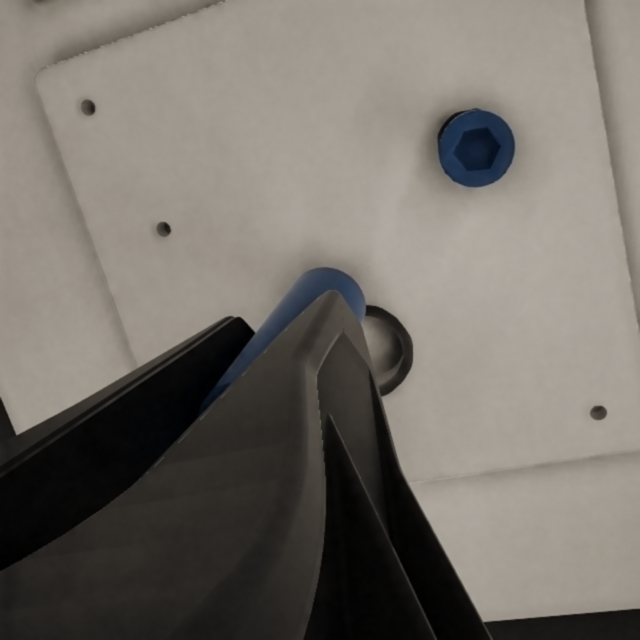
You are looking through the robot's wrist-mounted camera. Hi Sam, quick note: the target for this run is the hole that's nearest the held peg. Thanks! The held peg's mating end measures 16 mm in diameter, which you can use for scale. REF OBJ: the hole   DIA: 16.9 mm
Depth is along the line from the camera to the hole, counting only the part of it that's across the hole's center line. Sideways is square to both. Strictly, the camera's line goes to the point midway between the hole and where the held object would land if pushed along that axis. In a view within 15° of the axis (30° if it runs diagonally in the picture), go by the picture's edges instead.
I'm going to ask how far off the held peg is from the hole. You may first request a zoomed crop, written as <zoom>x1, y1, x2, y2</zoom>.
<zoom>170, 160, 510, 500</zoom>
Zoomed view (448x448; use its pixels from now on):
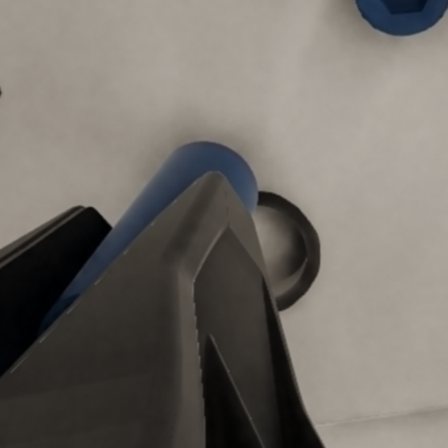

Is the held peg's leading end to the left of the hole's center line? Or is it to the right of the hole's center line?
left

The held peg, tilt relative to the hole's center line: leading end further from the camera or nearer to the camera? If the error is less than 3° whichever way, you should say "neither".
nearer

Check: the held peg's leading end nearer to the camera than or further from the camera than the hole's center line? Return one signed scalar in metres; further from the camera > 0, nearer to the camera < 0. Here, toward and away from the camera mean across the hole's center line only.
-0.0095

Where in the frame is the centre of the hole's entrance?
[255, 253]

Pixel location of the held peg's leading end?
[207, 190]

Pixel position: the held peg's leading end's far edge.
[186, 231]

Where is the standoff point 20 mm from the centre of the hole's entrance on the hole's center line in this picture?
[237, 298]

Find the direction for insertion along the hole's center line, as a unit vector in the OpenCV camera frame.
[0.19, -0.28, 0.94]

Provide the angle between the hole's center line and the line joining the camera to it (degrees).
21°

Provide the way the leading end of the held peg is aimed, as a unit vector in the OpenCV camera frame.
[0.22, -0.37, 0.90]

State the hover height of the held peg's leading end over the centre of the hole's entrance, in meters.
0.0102 m

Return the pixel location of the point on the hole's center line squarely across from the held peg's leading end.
[247, 275]

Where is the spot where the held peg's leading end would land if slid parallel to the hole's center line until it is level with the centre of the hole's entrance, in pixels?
[218, 173]
